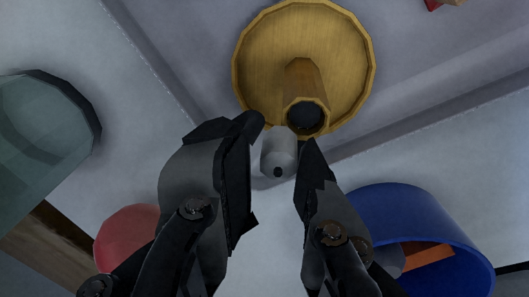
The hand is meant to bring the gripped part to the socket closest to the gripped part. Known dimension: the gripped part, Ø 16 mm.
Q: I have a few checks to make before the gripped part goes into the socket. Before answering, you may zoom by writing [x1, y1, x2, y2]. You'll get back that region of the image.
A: [220, 80, 370, 230]
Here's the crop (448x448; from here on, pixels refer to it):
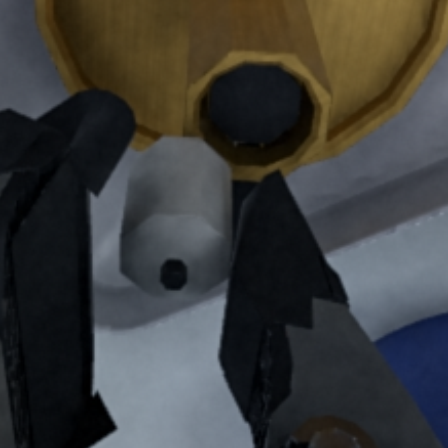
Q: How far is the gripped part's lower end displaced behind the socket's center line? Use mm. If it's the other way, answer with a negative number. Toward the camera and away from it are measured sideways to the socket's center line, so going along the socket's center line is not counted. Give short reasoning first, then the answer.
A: Leading end at [180, 172], socket at [256, 119]
Gap along the axis ≈ 1.6 mm
Pushed straight in, it lands at [180, 167]
Its miss has a component of 45.9 px away from the viewer
Scale that way ≈ 5.41 px/mm
Offset = 45.9 / 5.41 = 8.5 mm
So: 8.5
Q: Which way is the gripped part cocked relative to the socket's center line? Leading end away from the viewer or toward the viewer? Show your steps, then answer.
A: If it were straight, the gripped part would be seen about 30° from end-on
It's seen about 35° from end-on
Its rear end leans 35 - 30 = 5° away from the viewer, so its leading end points toward the viewer
So: toward
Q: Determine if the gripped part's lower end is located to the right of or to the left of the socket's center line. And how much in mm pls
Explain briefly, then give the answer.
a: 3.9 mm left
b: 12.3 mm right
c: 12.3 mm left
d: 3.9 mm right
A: Leading end at [180, 172], socket at [256, 119]
Gap along the axis ≈ 1.6 mm
Pushed straight in, it lands at [180, 167]
Its miss has a component of 76.1 px to the left
Scale that way ≈ 6.17 px/mm
Offset = 76.1 / 6.17 = 12.3 mm
So: c
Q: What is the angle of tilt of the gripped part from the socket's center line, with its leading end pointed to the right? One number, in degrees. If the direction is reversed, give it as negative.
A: 1
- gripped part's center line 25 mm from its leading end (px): [173, 272]
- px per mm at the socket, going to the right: 6.3
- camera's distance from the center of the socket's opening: 13.9 cm
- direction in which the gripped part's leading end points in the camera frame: [0.08, -0.60, 0.79]
